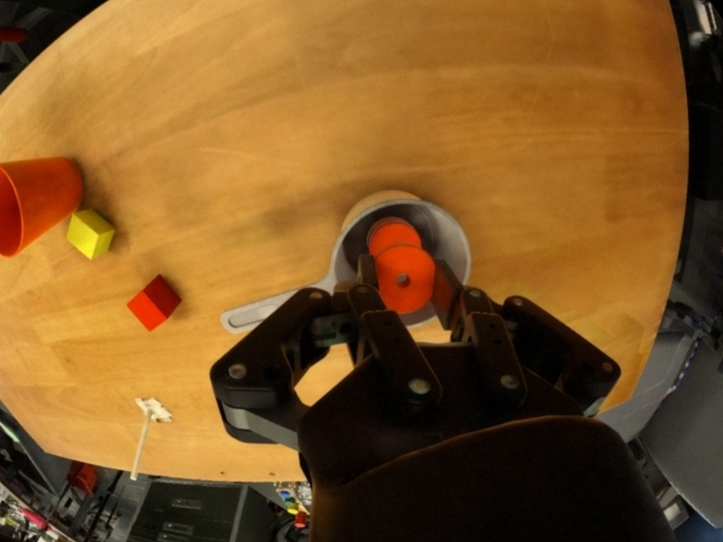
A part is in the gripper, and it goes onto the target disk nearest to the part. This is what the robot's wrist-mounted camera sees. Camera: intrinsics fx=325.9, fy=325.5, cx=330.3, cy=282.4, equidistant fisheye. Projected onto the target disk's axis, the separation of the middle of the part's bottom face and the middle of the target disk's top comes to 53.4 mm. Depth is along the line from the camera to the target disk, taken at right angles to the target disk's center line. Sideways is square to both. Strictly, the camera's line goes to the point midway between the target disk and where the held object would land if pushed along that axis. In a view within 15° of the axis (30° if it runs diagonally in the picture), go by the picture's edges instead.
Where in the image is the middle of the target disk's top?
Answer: [396, 248]
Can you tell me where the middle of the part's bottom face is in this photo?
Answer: [400, 275]
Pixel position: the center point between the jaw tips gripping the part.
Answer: [400, 272]
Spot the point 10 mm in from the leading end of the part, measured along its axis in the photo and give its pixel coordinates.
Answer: [404, 280]
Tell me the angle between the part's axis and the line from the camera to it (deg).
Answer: 18°
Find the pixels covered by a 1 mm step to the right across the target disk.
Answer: 1.4
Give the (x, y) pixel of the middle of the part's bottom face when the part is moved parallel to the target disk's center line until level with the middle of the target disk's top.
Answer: [388, 241]
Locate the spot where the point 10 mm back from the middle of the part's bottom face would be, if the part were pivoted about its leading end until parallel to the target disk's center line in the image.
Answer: [403, 283]
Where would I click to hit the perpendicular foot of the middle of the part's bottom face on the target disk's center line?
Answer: [410, 283]
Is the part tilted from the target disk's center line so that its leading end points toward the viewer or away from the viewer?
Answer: away
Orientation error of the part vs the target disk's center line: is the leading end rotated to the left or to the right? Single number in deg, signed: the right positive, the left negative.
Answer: -5
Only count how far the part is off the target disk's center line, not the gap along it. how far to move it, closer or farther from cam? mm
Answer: farther, 6.9 mm
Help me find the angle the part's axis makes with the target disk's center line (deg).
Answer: 11°
